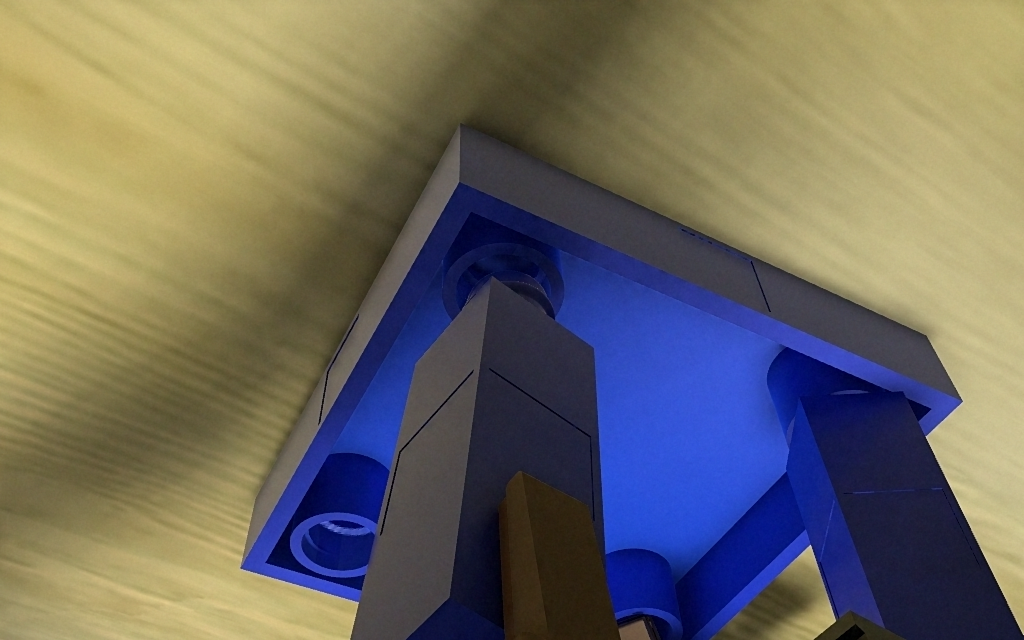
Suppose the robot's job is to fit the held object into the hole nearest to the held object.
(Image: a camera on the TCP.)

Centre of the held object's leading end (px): [508, 304]
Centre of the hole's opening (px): [503, 293]
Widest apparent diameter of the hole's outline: 95 px
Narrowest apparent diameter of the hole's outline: 76 px
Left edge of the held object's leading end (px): [467, 305]
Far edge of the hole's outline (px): [504, 331]
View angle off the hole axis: 37°
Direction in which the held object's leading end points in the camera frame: [0.04, -0.49, 0.87]
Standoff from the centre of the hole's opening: 6.1 mm
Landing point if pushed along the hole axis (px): [507, 290]
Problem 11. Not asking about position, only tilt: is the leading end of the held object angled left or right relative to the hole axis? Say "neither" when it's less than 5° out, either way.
neither
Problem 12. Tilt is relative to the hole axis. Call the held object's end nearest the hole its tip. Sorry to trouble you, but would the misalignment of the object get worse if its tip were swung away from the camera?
Yes
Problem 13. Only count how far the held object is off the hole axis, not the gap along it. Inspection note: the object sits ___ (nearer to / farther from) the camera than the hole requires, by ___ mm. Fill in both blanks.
Nearer to, 1.1 mm
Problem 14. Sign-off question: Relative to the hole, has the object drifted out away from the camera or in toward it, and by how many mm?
In toward the camera, 1.1 mm
